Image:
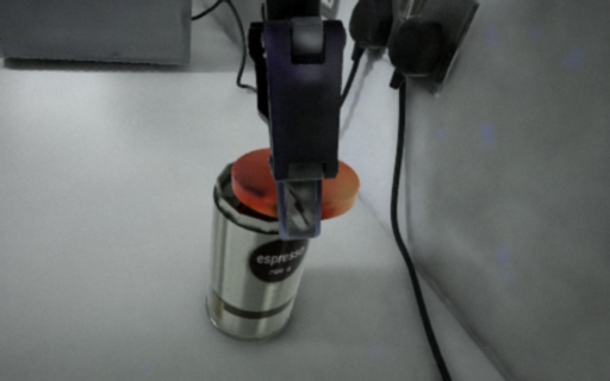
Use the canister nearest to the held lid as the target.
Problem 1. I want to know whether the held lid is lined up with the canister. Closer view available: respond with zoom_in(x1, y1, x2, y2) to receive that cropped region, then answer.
zoom_in(160, 70, 410, 320)
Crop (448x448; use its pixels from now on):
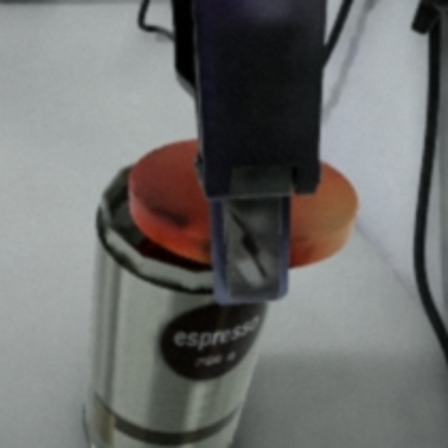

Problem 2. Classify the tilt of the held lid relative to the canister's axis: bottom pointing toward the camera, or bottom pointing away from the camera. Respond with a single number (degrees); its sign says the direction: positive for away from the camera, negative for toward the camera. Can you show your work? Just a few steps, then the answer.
Bottom at (242, 208)
10 mm back along its center line: (245, 182)
If it were straight, that would be at (247, 185)
The difference has a component of 2.8 px away from the camera
At about 1.72 px/mm, that's 2.8 / 1.72 = 1.6 mm
Its top leans asin(1.6 / 10) = 9° that way, so its bottom points toward the camera
=> -9

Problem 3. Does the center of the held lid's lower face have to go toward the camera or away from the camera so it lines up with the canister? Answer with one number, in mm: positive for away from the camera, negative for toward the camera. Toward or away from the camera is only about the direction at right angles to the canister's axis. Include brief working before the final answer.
Bottom at (242, 208), canister at (199, 206)
Gap along the axis ≈ 12.2 mm
Pushed straight on, it lands at (236, 235)
Its miss has a component of 21.0 px toward the camera
Scale that way ≈ 1.74 px/mm
Offset = 21.0 / 1.74 = 12.1 mm
=> +12.1

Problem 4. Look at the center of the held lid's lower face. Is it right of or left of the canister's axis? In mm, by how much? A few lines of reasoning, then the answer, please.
Bottom at (242, 208), canister at (199, 206)
Gap along the axis ≈ 12.2 mm
Pushed straight on, it lands at (236, 235)
Its miss has a component of 42.2 px right
Scale that way ≈ 2.79 px/mm
Offset = 42.2 / 2.79 = 15.1 mm
=> Right, 15.1 mm
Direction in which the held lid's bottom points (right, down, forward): [-0.12, 0.87, 0.47]
